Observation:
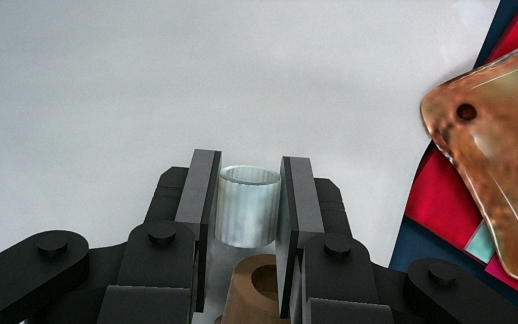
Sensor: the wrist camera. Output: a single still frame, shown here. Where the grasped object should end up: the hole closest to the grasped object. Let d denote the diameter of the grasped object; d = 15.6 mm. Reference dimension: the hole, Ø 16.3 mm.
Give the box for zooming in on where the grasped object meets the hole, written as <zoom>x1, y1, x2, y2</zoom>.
<zoom>90, 34, 380, 324</zoom>
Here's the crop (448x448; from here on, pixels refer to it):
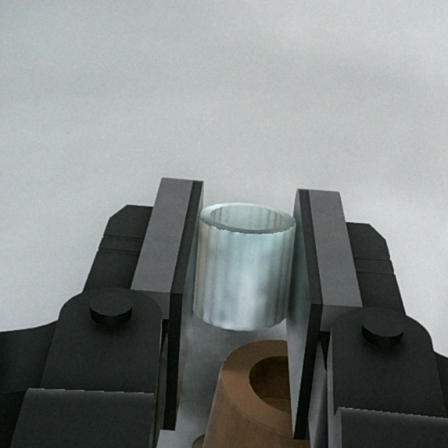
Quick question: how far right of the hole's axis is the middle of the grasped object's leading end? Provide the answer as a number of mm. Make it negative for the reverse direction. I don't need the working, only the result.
-12
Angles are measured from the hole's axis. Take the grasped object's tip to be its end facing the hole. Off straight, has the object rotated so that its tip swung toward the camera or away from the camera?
Toward the camera
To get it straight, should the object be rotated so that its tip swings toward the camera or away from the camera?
Away from the camera
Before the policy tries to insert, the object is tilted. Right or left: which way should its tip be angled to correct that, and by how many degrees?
Left, 7.9 degrees
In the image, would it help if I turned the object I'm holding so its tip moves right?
No
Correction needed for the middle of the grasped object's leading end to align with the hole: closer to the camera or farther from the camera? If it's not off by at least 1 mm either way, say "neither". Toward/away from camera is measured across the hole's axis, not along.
Farther
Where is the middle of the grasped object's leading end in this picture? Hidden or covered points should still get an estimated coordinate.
(239, 312)
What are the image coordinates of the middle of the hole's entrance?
(293, 384)
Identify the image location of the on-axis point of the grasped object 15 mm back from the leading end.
(247, 226)
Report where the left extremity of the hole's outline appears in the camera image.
(249, 372)
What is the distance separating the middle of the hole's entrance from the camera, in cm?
16.8 cm
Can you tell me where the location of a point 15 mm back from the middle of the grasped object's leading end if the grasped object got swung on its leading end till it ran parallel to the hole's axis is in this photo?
(257, 234)
